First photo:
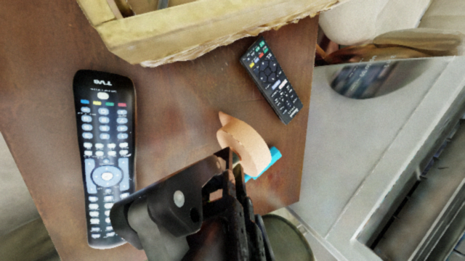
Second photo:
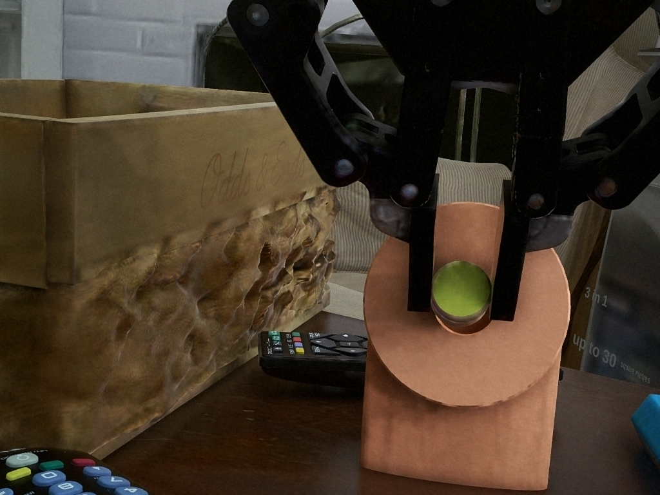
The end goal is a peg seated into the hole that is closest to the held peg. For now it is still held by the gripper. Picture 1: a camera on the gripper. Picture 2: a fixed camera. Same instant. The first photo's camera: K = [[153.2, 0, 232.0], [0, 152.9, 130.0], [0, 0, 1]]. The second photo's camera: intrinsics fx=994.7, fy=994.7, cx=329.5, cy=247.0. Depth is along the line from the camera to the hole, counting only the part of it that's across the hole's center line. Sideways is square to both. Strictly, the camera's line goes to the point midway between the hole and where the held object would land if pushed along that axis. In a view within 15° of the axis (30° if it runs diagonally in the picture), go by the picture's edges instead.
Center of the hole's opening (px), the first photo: (235, 154)
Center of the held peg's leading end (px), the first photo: (233, 155)
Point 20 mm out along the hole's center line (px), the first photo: (221, 165)
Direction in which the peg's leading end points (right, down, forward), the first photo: [0.64, -0.62, 0.45]
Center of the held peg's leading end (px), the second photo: (459, 298)
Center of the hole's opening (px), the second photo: (464, 304)
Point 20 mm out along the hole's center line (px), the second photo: (463, 305)
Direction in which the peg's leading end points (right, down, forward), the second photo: [0.10, 0.16, 0.98]
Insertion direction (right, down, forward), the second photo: [0.16, 0.04, 0.99]
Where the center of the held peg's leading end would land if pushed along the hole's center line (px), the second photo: (459, 298)
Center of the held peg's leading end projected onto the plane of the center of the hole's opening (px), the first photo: (235, 153)
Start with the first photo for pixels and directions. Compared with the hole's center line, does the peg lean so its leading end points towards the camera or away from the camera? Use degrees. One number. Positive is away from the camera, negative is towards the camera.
4.2
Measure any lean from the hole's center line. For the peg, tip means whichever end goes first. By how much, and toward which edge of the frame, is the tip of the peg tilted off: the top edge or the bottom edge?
6.2° toward the top edge
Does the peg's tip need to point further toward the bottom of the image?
Yes
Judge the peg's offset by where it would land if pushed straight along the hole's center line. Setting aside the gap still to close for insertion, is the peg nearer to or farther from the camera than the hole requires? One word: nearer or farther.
nearer
